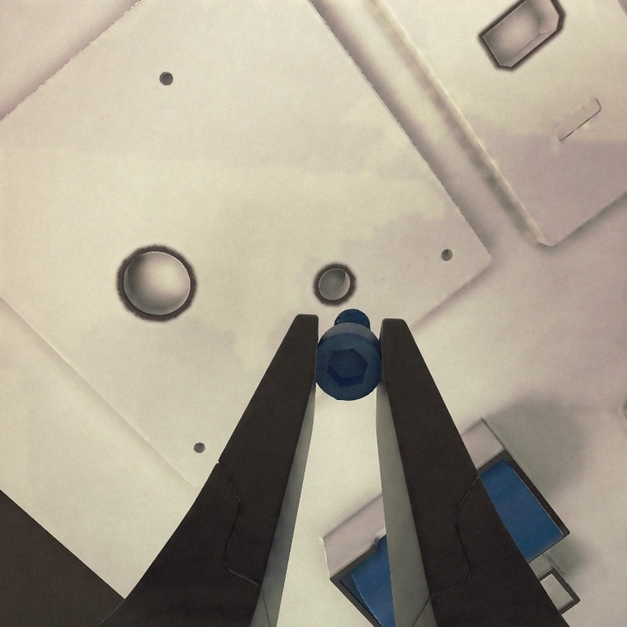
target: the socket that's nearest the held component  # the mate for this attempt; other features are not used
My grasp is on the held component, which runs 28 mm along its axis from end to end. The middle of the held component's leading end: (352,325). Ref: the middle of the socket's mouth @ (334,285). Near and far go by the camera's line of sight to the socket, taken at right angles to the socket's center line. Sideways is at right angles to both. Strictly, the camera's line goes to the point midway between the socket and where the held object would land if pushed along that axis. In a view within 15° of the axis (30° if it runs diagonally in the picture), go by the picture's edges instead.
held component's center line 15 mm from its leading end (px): (350,346)
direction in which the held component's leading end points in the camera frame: [0.08, -0.24, 0.97]
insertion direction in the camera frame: [-0.11, -0.28, 0.95]
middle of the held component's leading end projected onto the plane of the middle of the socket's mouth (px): (327,279)
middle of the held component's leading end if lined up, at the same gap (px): (362,333)
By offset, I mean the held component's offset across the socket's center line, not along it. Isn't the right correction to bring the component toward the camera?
No
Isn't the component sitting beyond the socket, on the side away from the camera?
No
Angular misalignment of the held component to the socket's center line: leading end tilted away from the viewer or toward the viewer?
away
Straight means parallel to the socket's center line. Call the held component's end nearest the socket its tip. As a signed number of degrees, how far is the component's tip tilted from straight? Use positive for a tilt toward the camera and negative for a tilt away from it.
-7°
